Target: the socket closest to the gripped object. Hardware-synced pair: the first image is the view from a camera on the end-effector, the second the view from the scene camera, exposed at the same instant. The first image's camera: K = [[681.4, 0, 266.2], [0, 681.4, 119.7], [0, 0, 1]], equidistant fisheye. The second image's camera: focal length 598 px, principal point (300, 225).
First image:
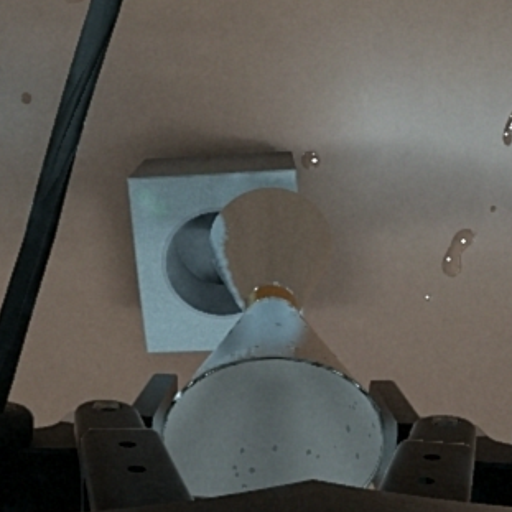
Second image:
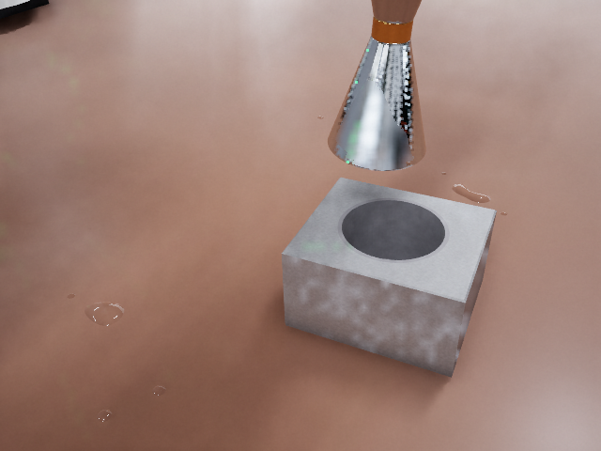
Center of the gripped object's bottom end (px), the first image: (270, 245)
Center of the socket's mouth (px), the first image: (220, 264)
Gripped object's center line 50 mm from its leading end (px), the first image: (271, 309)
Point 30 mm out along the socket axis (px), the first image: (216, 291)
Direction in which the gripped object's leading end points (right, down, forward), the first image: [0.00, -0.20, 0.98]
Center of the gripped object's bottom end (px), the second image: (376, 144)
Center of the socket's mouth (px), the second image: (392, 228)
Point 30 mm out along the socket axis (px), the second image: (397, 169)
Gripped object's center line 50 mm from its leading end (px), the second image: (391, 35)
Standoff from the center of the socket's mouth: 28 mm
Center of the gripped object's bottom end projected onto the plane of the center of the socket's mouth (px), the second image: (373, 197)
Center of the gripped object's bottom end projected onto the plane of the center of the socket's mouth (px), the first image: (269, 224)
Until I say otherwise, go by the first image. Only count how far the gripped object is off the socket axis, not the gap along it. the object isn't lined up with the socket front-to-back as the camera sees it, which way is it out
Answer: forward, toward the camera
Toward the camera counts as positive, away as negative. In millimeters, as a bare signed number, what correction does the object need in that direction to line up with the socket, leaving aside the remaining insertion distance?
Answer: -19
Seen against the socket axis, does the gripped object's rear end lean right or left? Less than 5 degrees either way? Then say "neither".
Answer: neither
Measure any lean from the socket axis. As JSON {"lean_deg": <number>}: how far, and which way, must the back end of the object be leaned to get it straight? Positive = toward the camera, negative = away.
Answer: {"lean_deg": 4}
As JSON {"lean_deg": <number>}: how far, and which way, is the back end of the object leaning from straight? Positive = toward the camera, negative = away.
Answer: {"lean_deg": -4}
